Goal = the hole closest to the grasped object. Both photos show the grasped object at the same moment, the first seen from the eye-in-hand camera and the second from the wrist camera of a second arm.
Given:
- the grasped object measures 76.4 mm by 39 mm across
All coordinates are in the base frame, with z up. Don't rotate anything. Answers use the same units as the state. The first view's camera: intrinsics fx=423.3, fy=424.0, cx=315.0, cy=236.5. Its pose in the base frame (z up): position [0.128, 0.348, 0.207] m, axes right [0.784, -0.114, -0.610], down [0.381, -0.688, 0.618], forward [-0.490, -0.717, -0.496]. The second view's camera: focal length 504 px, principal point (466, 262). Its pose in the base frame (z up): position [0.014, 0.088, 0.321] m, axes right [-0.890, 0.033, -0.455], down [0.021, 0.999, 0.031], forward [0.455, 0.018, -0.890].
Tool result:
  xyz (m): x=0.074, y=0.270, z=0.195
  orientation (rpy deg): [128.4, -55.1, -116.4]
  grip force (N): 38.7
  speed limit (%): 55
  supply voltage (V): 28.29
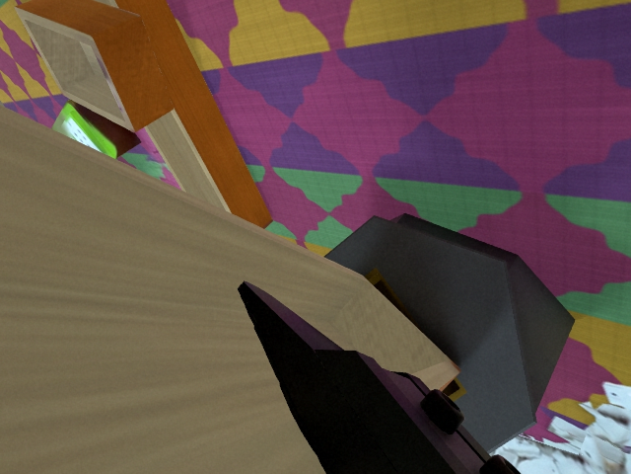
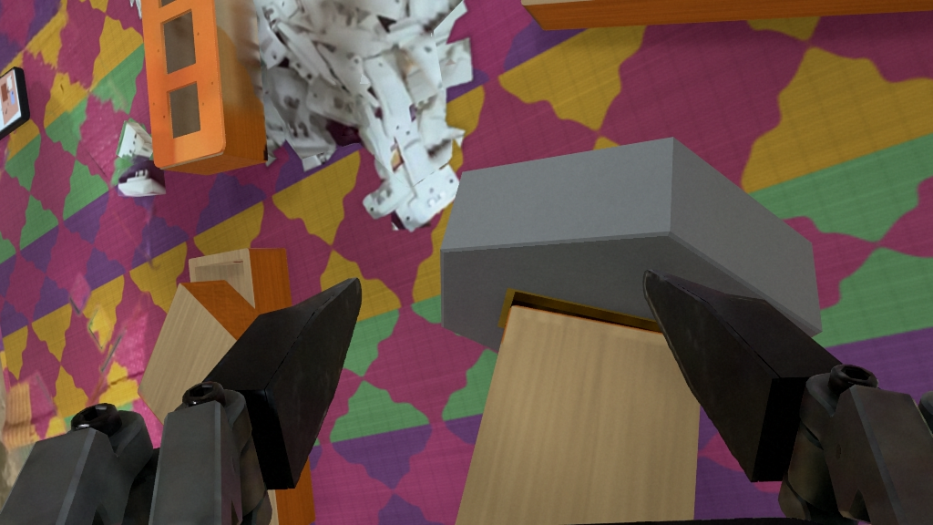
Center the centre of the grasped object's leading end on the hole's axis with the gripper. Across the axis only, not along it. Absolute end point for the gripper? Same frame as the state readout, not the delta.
x=0.075, y=0.269, z=0.196
